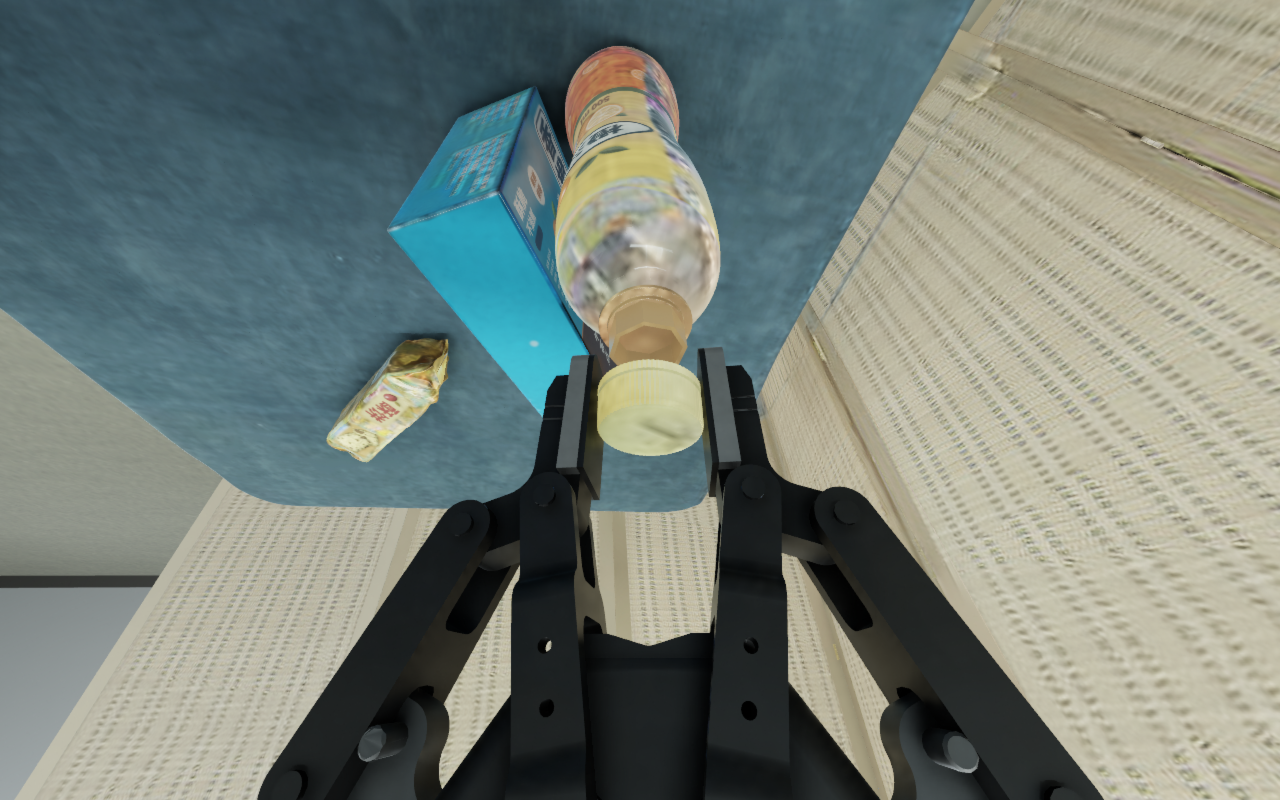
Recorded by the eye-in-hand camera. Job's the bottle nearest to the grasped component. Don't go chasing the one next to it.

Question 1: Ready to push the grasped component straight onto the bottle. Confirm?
Not yet. Swing the grasped component's back end 3.7 deg right and 4.4 deg toward the camera, pivoting on its leading end. Then slide it straight on.

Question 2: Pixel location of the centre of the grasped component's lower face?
(649, 391)

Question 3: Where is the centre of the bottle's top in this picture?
(648, 351)

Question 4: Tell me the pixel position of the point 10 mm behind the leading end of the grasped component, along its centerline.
(649, 420)

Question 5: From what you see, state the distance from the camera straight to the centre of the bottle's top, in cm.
13.4 cm

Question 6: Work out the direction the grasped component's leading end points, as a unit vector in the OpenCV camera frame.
[0.01, -0.83, 0.56]

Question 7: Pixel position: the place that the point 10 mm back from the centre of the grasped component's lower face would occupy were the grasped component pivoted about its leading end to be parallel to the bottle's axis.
(651, 419)

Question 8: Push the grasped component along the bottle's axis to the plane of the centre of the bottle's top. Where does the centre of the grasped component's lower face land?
(646, 352)
